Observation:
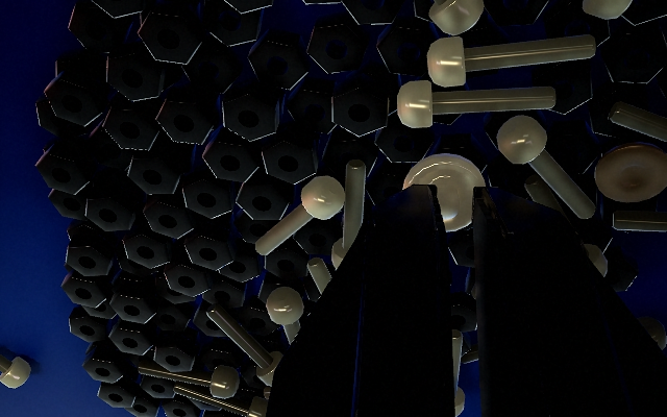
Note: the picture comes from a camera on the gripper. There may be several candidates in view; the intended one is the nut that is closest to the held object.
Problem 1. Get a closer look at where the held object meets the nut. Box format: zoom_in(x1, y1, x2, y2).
zoom_in(380, 140, 530, 290)
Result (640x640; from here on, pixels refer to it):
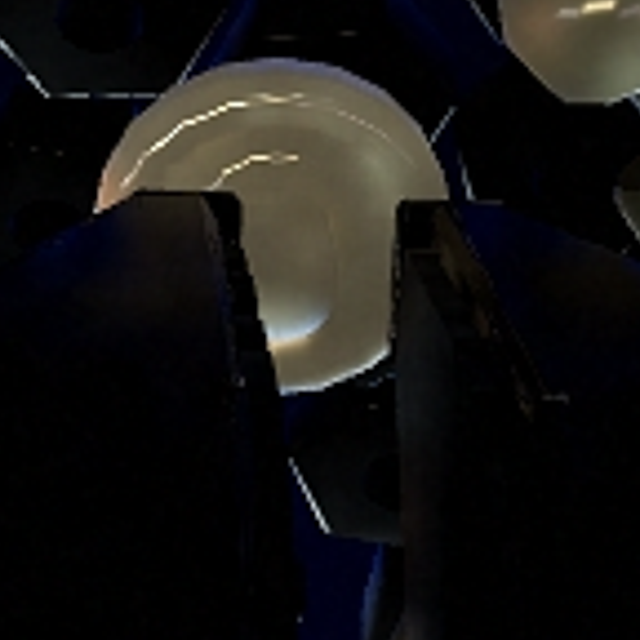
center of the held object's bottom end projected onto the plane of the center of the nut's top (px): [275, 133]
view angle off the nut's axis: 39°
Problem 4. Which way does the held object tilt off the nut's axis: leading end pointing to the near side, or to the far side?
far side
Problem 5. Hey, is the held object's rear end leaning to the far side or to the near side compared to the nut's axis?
near side
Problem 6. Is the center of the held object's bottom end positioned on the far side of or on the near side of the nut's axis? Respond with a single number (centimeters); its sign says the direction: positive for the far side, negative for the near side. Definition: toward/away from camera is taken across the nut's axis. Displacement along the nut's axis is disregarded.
0.1
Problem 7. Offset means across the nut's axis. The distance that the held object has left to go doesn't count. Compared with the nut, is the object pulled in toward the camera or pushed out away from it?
Pushed out
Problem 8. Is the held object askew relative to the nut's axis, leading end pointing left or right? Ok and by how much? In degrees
left, 5°
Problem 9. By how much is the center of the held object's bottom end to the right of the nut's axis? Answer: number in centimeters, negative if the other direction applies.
-0.2
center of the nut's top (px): [330, 118]
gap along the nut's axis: 0.5 cm
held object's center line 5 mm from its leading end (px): [279, 287]
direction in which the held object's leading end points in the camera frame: [0.06, -0.46, 0.89]
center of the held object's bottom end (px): [270, 218]
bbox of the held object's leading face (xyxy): [94, 57, 447, 372]
